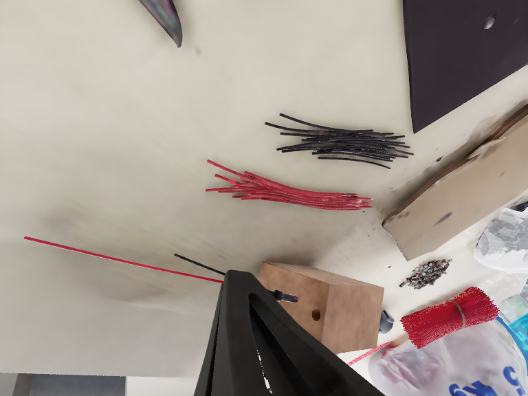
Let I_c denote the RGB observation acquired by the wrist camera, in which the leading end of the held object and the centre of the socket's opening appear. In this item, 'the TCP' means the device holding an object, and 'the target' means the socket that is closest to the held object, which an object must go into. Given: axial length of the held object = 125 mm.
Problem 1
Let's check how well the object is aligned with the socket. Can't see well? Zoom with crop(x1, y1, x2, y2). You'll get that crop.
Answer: crop(240, 250, 340, 350)
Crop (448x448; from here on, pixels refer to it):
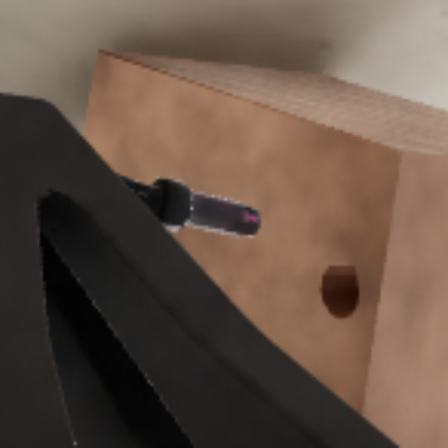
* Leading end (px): (254, 223)
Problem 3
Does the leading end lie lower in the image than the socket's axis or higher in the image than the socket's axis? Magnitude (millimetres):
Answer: Higher, 8 mm
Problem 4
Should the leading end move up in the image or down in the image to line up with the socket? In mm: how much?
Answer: Down, 8 mm
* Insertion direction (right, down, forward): [0.79, 0.22, 0.57]
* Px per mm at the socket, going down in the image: 8.5
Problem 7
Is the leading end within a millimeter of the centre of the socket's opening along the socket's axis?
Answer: No
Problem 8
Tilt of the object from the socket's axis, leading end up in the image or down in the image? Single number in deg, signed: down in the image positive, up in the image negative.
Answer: 9.8
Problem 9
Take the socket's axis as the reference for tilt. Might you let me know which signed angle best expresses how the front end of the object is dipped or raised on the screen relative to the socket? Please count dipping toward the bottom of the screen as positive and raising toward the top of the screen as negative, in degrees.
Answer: +9.8°
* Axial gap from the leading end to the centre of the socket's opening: 15 mm
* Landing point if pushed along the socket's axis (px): (337, 224)
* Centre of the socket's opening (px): (341, 288)
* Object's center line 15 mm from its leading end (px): (155, 198)
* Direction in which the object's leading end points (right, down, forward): [0.84, 0.34, 0.43]
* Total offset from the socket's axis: 8 mm
